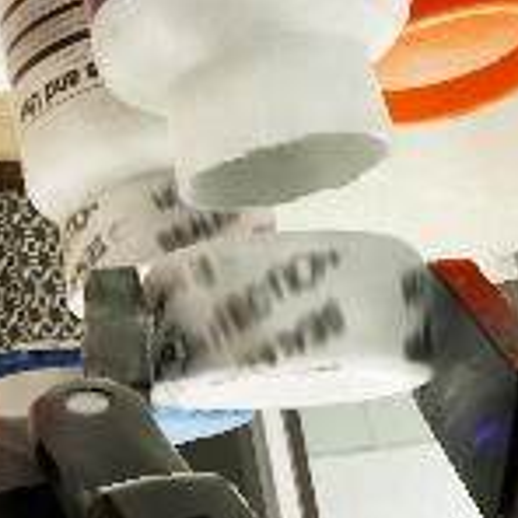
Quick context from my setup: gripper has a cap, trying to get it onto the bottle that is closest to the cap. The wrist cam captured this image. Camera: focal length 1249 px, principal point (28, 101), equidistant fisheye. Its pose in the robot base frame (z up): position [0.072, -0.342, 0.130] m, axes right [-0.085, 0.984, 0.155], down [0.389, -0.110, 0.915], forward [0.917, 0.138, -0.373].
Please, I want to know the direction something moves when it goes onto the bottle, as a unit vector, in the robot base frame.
[0.00, 0.00, -1.00]
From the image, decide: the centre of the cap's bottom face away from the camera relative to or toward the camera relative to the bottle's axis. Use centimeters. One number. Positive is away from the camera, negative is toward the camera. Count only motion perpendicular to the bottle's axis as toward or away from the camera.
0.16
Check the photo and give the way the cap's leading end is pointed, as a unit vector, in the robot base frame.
[-0.04, 0.14, -0.99]
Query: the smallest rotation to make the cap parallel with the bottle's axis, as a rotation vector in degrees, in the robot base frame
[-8, -2, 0]
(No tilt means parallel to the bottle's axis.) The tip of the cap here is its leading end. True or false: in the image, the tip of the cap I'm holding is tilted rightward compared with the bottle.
True
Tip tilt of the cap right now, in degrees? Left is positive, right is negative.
-8°
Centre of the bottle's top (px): (289, 174)
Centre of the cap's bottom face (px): (282, 262)
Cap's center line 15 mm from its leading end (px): (289, 372)
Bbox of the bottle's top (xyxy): [180, 130, 397, 211]
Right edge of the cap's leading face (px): (421, 250)
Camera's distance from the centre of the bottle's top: 17.2 cm
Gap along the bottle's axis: 1.15 cm
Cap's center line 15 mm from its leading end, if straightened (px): (305, 370)
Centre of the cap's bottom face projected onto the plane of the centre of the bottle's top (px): (264, 183)
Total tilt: 8°
